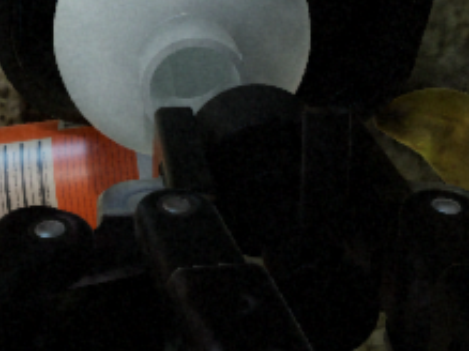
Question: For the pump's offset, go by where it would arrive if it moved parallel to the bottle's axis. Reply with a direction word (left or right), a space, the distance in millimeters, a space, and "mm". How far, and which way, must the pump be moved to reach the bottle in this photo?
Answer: left 7 mm

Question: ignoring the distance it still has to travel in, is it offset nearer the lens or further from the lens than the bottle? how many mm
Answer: further from the lens, 8 mm

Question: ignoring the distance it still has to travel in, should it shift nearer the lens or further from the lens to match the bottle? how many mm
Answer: nearer the lens, 8 mm

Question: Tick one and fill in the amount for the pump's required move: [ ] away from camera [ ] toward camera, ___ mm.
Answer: Toward camera, 8 mm
